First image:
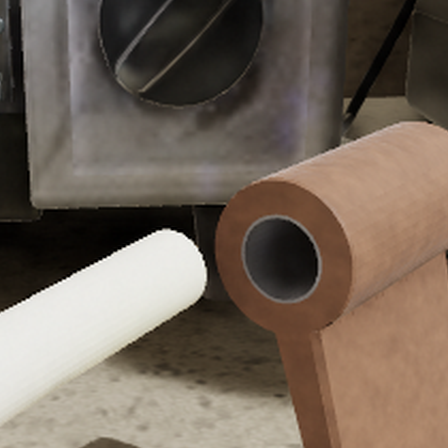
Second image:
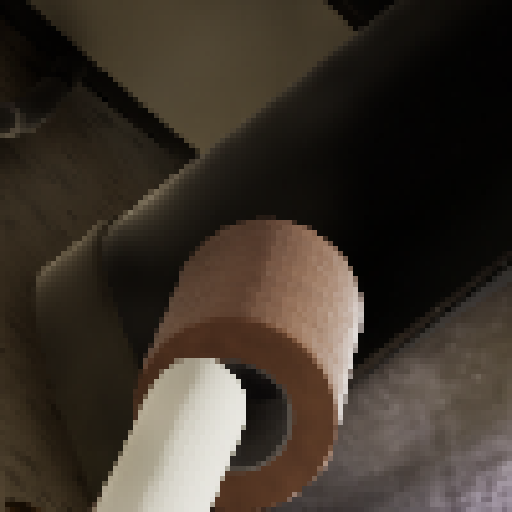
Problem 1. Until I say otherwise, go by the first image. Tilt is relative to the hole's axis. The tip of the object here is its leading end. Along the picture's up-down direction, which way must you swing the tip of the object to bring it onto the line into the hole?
Downward

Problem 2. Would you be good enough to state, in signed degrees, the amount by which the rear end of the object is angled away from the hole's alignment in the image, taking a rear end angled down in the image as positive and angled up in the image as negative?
+3°

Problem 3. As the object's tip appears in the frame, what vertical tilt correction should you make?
Tip tilted down

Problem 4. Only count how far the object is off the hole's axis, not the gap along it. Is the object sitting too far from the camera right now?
Yes

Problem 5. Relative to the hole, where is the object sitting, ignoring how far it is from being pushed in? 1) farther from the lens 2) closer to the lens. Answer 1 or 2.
1

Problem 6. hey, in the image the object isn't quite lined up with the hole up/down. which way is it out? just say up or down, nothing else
up

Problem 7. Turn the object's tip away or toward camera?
away
